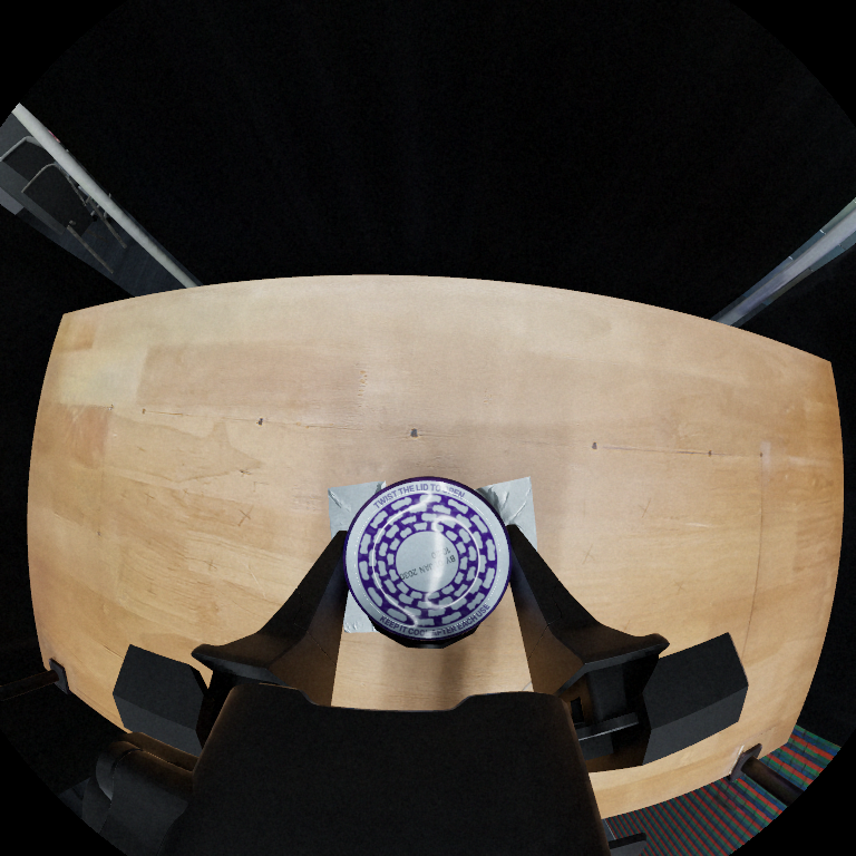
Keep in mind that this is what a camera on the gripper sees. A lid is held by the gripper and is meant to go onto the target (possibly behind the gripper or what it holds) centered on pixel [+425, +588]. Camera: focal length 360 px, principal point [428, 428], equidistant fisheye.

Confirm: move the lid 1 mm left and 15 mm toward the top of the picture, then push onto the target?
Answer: No. That move goes the wrong way. Move the lid 1 mm left and 15 mm toward the bottom of the picture. Then guide it straight on.
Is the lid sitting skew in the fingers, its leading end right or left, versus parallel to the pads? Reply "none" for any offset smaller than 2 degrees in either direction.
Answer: none
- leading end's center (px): [427, 558]
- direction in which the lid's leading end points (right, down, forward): [0.03, 0.19, 0.98]
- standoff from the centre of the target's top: 7 mm
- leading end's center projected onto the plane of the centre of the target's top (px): [428, 555]
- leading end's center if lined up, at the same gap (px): [424, 592]
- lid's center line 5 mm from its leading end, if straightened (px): [427, 560]
